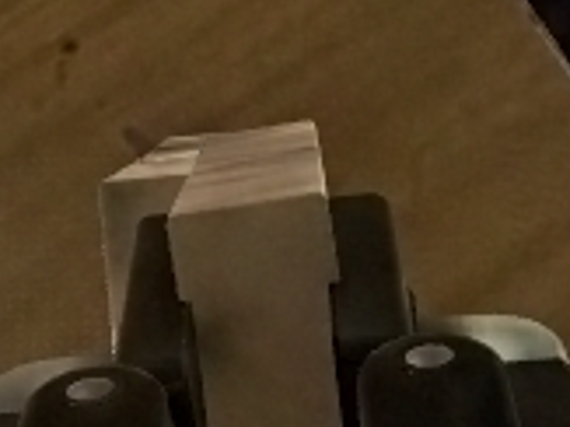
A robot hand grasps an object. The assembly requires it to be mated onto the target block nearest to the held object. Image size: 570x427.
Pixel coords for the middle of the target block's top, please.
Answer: (159, 268)
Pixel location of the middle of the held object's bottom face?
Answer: (274, 221)
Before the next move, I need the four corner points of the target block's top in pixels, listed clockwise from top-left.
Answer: (95, 181), (203, 171), (223, 356), (114, 366)
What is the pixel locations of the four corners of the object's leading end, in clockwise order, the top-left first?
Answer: (203, 137), (314, 119), (347, 307), (235, 324)
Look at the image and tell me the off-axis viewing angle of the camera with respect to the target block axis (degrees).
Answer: 8°
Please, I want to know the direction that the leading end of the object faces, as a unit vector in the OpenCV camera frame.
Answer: [0.08, 0.08, 0.99]
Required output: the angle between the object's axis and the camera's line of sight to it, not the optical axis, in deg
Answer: 8°
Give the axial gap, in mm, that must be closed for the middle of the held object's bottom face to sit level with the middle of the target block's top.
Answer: Hard to tell when looking along the axis: roughly 0 to 22 mm. A look from the side would help.
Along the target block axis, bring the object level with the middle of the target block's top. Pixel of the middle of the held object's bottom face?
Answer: (275, 215)
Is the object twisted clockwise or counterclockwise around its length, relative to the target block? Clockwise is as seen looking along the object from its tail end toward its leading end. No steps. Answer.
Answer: Counterclockwise
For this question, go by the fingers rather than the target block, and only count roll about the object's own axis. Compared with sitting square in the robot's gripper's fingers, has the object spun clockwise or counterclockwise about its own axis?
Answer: Counterclockwise
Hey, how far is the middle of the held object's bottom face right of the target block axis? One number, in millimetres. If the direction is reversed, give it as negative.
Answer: 16.2
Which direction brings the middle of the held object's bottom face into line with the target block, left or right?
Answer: Left
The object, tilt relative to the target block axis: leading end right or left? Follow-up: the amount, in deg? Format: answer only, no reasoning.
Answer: Left, 1°
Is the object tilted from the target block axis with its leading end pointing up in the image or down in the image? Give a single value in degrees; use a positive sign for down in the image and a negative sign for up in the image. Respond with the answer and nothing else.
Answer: -2
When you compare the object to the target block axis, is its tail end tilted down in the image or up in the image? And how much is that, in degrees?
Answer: Down, 2°
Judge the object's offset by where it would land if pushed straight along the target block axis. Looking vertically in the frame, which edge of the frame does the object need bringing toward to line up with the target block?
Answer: The bottom edge
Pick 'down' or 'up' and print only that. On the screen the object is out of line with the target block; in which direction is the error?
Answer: up
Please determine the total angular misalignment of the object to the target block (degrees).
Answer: 2°
